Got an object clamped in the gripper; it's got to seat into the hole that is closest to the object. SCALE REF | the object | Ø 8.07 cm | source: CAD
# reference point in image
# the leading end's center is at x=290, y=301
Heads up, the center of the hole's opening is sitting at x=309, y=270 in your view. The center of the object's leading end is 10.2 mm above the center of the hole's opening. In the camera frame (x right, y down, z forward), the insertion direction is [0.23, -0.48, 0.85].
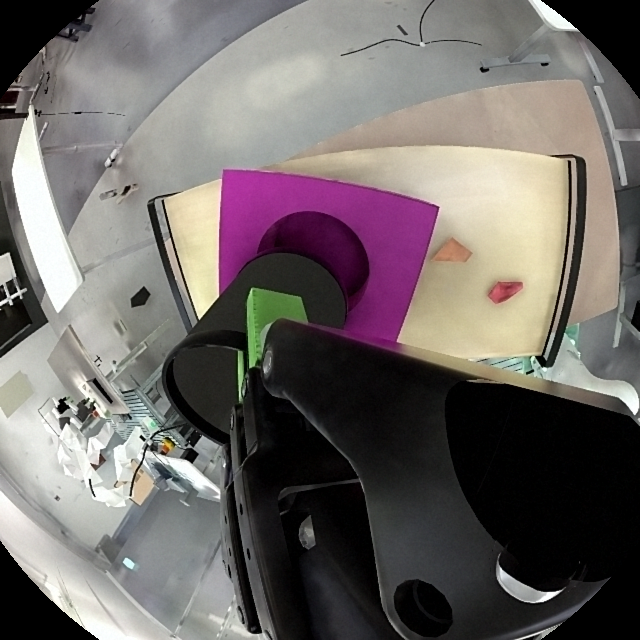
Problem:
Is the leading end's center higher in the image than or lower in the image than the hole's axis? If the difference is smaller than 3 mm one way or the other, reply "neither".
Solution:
lower

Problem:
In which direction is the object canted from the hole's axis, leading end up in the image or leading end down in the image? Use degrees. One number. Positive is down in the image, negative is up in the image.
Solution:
-4

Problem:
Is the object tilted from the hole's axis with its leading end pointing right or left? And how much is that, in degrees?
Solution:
6° left

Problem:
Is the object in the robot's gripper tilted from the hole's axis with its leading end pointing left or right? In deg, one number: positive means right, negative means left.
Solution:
-6

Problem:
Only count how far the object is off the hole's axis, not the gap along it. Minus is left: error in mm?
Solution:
-11.8 mm

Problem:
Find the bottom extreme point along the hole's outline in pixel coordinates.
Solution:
x=310, y=321

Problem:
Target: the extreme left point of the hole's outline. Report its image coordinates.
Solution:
x=256, y=266

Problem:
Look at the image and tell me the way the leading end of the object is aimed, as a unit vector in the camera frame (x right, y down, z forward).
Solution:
[0.13, -0.55, 0.83]

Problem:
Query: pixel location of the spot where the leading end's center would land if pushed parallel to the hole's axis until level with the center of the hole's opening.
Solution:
x=294, y=295
